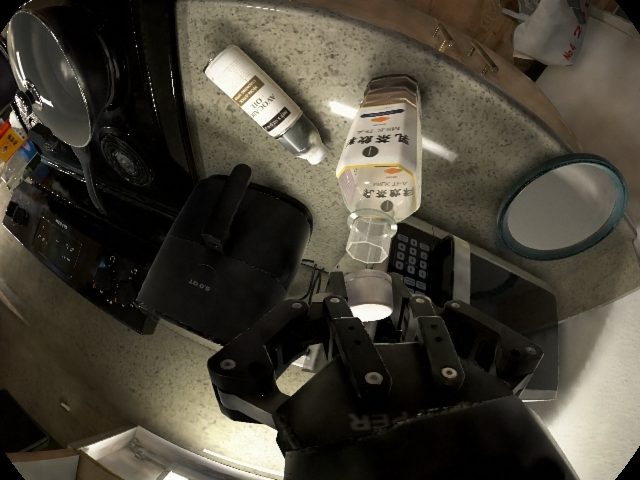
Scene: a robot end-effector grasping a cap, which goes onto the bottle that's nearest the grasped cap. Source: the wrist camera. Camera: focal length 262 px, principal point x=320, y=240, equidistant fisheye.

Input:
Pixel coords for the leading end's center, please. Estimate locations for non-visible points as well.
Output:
x=366, y=280

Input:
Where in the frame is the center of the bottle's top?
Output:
x=366, y=253

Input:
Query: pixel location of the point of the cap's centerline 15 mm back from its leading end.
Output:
x=367, y=303

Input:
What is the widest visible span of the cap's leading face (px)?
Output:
50 px

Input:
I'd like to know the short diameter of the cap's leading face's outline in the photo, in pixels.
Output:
22 px

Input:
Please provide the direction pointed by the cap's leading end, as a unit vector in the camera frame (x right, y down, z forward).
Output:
[0.04, -0.82, 0.57]

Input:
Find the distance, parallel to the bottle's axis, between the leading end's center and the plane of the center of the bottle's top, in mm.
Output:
12.6 mm

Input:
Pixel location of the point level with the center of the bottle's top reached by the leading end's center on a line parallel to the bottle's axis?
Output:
x=370, y=263

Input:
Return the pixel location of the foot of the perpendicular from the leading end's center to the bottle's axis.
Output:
x=362, y=271

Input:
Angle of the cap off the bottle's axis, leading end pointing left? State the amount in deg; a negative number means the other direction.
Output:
14

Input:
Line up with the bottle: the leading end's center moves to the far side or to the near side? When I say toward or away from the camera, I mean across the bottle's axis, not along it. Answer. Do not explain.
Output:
near side

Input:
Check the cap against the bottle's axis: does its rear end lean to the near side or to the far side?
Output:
near side

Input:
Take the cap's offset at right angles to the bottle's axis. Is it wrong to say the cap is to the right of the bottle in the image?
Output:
No
